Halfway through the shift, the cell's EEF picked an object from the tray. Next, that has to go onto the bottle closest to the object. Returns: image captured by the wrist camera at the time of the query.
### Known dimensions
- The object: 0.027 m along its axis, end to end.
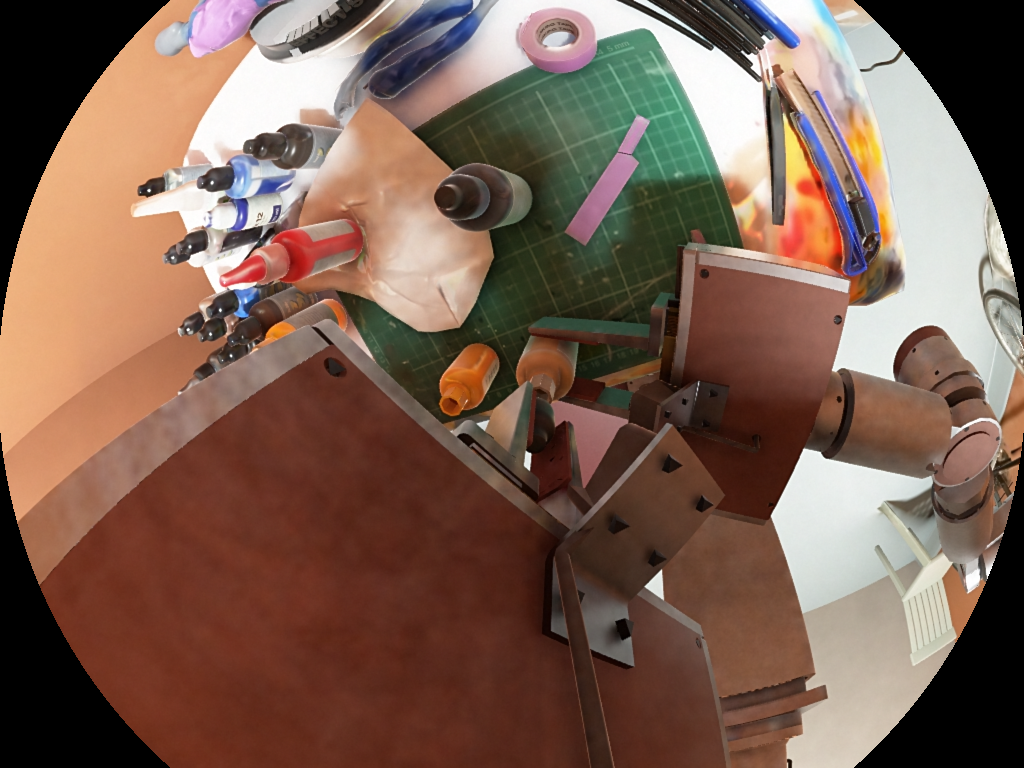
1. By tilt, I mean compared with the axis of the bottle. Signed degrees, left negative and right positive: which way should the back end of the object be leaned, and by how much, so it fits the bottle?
-7°
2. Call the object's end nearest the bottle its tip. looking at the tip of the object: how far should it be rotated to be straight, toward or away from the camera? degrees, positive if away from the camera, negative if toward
-10°
